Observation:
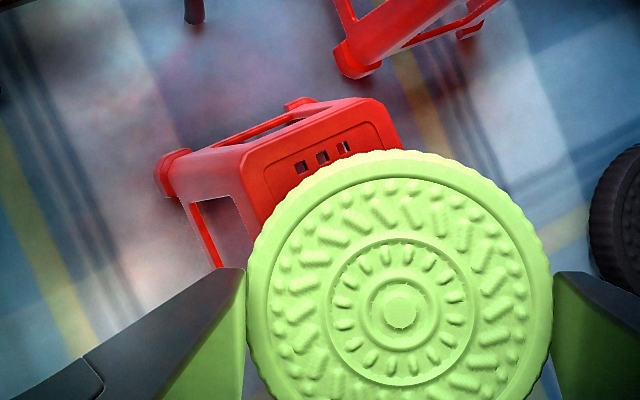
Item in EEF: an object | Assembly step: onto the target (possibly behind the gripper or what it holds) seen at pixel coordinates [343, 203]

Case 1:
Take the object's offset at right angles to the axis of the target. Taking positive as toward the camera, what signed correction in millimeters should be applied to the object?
+4.0 mm

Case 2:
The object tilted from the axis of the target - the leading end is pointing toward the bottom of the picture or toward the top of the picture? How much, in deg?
10° up

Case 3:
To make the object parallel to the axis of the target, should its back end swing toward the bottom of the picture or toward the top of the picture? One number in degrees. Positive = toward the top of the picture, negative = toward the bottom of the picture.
10

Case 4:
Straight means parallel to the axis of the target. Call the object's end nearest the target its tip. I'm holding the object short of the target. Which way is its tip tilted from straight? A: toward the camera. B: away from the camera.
B

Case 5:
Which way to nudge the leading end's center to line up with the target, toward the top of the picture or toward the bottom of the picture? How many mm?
14.7 mm up

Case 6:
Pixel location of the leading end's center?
(394, 299)

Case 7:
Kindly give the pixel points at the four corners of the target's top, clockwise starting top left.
(228, 155), (381, 88), (447, 245), (303, 323)

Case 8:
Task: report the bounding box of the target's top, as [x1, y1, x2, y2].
[228, 88, 447, 323]

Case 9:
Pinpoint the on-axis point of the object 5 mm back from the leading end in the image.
(398, 308)

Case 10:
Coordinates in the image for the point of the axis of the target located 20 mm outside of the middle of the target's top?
(399, 196)

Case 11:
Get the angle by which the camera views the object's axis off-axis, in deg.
14

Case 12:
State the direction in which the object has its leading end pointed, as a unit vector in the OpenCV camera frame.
[0.00, -0.10, 0.99]

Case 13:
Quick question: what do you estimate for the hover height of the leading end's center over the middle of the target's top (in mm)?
11.1

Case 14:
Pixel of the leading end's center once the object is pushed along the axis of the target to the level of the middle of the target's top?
(364, 295)

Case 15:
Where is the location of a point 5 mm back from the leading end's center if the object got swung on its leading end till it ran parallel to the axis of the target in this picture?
(410, 302)
